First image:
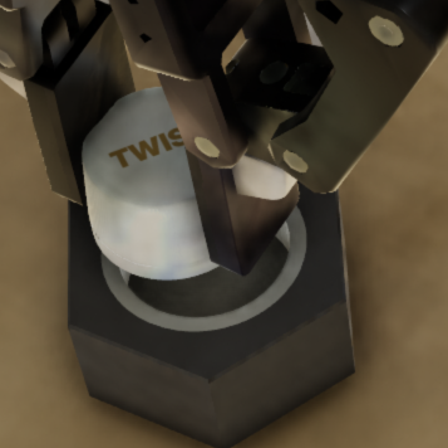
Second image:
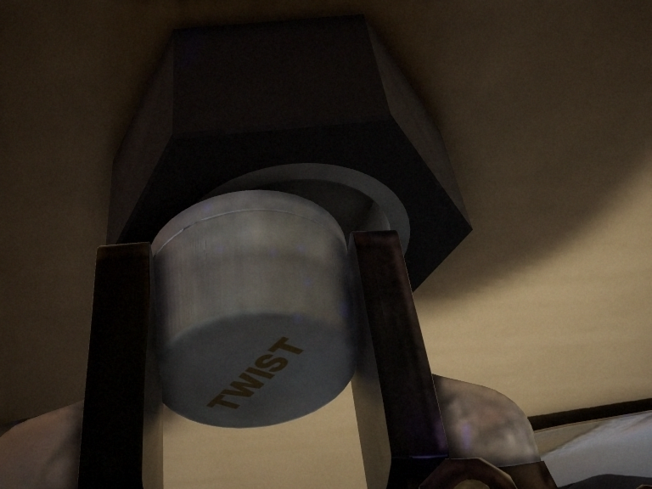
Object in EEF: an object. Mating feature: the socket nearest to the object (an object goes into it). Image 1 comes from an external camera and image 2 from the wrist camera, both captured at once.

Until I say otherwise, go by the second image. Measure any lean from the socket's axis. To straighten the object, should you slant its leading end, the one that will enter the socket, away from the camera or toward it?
toward
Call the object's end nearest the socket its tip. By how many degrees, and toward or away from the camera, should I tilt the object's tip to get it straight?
2 degrees, toward the camera.
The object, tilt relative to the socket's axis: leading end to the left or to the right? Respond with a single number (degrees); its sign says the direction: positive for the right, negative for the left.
0
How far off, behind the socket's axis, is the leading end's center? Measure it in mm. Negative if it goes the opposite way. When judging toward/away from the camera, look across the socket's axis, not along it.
-2.3
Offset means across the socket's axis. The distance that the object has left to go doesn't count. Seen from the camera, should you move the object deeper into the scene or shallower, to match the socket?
Deeper
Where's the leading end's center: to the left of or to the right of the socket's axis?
left
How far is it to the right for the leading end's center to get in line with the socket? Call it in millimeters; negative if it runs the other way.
7.3
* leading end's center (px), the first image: (173,214)
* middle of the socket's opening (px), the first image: (203,246)
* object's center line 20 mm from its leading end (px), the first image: (162,149)
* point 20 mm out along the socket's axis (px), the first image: (190,185)
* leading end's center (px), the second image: (247,262)
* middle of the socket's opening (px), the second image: (291,250)
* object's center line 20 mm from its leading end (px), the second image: (256,366)
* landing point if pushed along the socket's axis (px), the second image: (246,245)
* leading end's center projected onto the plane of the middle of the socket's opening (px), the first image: (176,224)
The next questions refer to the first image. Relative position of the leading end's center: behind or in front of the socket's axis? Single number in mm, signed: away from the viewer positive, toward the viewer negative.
6.4
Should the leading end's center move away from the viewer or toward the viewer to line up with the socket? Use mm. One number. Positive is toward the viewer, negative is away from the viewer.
6.4
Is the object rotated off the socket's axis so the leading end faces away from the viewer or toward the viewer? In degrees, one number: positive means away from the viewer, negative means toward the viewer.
-1
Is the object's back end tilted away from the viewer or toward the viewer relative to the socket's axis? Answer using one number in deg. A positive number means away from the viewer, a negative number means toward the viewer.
1
